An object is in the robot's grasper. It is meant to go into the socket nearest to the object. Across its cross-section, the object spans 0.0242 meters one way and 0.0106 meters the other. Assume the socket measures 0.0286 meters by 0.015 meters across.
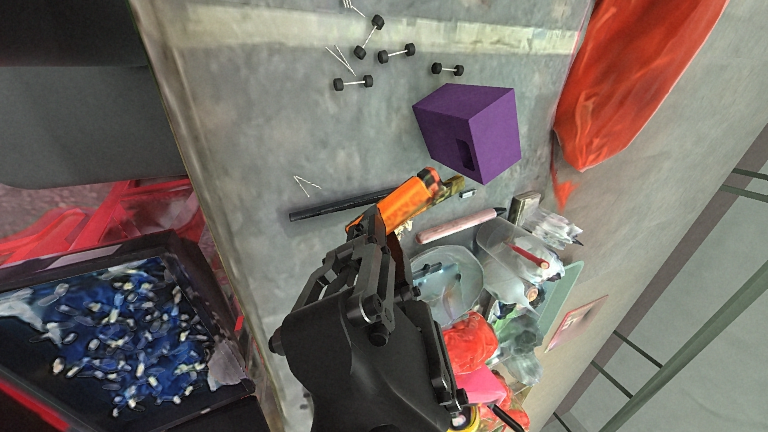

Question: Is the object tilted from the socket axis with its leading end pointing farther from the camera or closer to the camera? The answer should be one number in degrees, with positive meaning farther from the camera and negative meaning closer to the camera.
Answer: -2
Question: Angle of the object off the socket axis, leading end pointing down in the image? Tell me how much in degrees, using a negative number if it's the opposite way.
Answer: -1
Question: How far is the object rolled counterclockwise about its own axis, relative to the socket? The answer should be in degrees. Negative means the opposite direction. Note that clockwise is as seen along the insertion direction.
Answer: +18
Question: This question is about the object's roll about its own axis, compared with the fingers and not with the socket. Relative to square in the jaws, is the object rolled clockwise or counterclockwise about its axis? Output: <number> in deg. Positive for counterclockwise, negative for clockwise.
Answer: +9
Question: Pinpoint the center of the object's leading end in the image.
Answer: (438, 177)
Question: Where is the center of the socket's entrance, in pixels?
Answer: (465, 155)
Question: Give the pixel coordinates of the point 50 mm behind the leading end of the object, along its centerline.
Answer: (386, 216)
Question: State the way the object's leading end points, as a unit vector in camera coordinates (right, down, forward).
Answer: [0.80, -0.60, 0.04]
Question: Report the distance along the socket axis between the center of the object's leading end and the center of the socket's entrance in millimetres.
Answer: 28.5 mm
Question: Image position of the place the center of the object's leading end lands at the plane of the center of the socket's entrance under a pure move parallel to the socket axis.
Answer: (467, 157)
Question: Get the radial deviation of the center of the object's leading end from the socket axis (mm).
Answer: 2.0 mm
